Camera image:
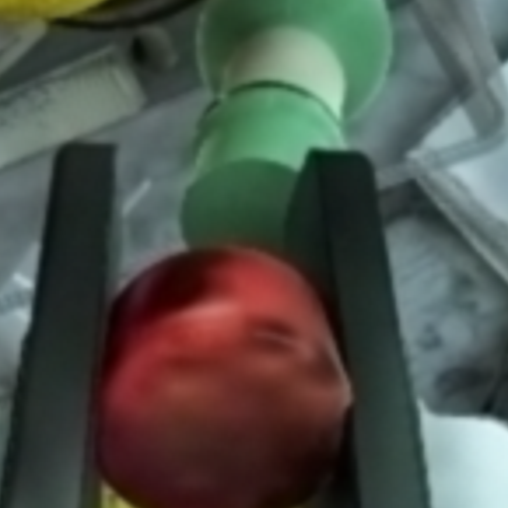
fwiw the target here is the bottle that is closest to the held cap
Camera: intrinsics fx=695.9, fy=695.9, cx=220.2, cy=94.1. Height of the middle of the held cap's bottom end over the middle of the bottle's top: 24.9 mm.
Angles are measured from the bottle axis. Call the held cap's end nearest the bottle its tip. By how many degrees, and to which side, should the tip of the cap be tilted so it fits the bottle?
10° to the right

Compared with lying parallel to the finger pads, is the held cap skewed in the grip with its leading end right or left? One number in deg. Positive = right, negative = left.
1

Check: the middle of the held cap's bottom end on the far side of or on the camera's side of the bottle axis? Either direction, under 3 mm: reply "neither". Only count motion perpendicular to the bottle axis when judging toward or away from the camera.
neither

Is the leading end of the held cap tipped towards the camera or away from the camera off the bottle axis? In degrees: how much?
Away, 2 degrees
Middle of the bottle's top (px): (256, 228)
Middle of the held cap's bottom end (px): (215, 341)
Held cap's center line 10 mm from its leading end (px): (218, 414)
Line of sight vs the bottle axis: 32 degrees
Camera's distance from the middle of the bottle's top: 9.8 cm
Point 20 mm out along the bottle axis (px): (238, 323)
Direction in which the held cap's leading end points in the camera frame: [-0.04, -0.35, 0.94]
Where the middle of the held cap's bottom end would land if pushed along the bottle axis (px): (242, 218)
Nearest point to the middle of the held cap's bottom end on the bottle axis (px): (233, 353)
